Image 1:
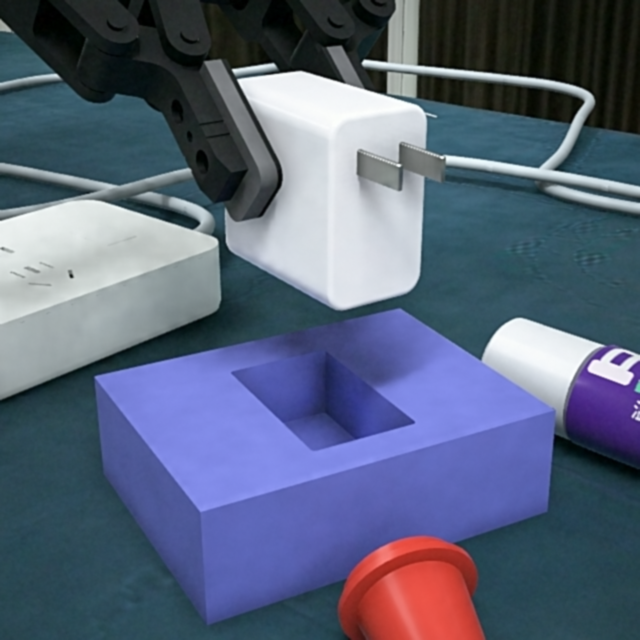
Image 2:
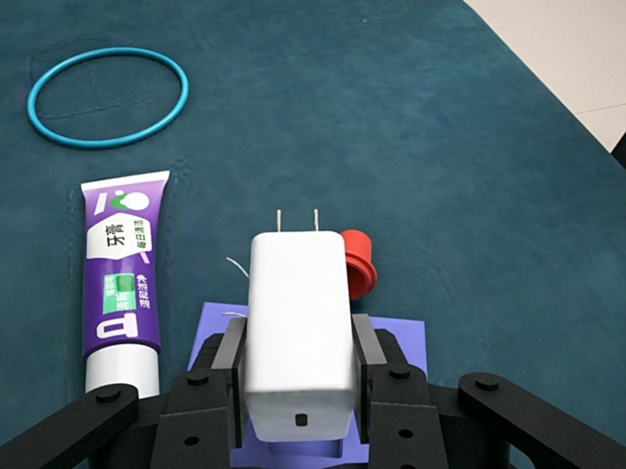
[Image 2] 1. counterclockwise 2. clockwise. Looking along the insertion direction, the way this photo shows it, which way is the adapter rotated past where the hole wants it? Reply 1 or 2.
1
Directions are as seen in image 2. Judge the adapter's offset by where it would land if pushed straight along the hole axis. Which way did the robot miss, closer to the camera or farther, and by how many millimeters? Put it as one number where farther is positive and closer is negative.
-4.2 mm
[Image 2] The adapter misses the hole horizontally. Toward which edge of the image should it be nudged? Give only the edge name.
right
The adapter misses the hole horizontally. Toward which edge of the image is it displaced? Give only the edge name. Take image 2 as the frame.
left
